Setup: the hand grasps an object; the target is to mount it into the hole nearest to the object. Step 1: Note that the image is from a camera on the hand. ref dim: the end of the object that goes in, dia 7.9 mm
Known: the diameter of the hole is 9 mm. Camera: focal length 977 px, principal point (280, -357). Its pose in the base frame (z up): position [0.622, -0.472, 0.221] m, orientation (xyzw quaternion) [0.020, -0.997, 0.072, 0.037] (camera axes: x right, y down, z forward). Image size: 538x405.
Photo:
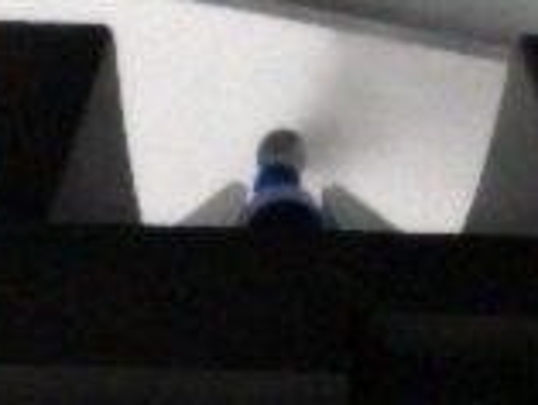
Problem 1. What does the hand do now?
Swing the object's tail end 5.9° further from the camera, pivoting on its leading end. Shift the object 2.1 mm to the right and 2.0 mm nearer to the camera. Then slide it straight in.

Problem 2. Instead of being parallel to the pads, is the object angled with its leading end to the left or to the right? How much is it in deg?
Left, 2.7°

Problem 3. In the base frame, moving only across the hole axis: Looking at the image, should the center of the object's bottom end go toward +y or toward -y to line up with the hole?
-y

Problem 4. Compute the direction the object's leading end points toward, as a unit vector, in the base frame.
[-0.03, 0.10, -0.99]

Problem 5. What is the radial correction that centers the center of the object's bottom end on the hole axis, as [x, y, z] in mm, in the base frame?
[-1.6, -2.4, 0.0]

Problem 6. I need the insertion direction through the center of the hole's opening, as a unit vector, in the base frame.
[0.00, 0.00, -1.00]

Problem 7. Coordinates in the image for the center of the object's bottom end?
(276, 188)

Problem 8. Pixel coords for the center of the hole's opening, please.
(283, 156)

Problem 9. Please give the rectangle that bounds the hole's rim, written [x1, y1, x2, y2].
[257, 129, 308, 184]

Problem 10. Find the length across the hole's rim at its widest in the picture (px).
55 px

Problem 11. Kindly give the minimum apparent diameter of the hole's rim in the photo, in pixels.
50 px

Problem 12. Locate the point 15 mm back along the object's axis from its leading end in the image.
(281, 217)

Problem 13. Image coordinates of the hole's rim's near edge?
(277, 129)

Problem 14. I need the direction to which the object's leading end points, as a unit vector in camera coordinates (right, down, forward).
[-0.05, 0.24, 0.97]

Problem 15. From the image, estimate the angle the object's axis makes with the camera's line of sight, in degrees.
15.5°

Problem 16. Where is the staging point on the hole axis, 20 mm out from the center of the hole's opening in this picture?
(293, 205)

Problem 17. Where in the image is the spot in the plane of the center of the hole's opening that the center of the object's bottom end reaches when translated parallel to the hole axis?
(273, 171)

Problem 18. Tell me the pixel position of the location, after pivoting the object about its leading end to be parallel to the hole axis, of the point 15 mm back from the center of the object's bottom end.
(283, 228)

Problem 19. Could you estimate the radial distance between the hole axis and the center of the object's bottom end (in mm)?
2.9 mm
